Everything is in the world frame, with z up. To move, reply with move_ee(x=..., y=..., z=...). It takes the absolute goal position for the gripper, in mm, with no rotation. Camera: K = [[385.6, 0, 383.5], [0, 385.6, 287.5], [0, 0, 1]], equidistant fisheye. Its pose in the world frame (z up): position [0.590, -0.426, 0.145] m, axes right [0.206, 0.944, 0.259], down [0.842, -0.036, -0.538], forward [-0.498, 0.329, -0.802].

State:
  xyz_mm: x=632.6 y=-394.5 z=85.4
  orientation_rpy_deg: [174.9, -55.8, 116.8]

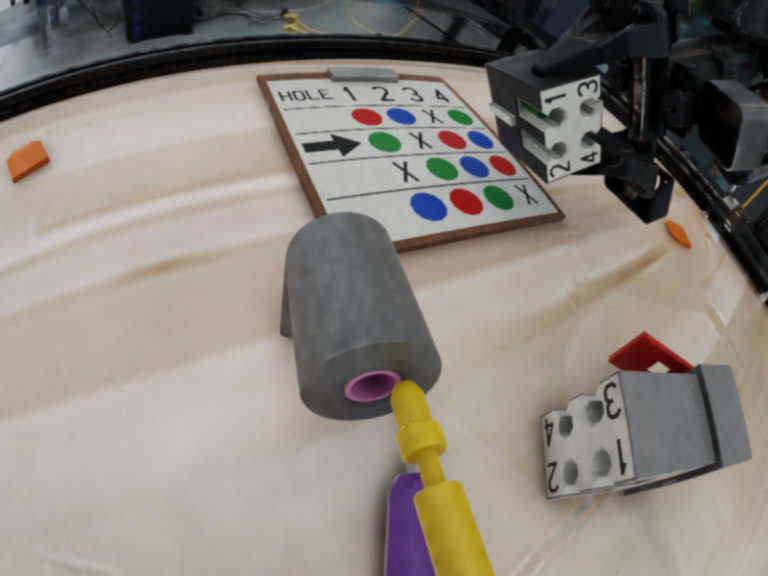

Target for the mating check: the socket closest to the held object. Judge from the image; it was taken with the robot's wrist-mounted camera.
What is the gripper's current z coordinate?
85.4

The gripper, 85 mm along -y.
move_ee(x=632.6, y=-479.5, z=85.4)
